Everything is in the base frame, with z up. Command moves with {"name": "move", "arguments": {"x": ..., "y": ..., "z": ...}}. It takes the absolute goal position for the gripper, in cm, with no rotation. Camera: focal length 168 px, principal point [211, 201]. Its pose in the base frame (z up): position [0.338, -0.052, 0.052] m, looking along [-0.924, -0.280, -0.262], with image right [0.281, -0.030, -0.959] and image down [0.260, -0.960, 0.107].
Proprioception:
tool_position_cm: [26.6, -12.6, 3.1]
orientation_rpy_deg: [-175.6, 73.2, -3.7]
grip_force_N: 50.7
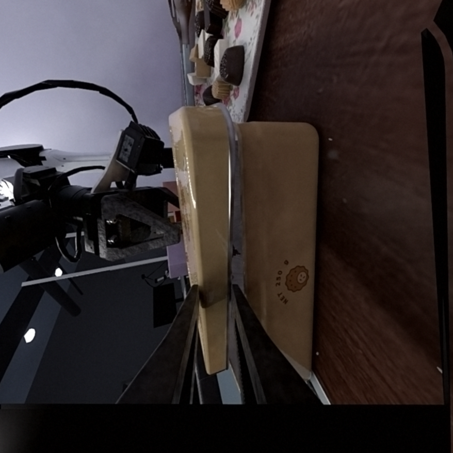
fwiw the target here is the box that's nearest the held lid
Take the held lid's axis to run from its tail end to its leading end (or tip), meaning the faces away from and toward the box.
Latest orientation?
[-175.6, 73.2, -3.7]

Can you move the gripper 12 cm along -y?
{"name": "move", "arguments": {"x": 26.6, "y": -24.6, "z": 3.1}}
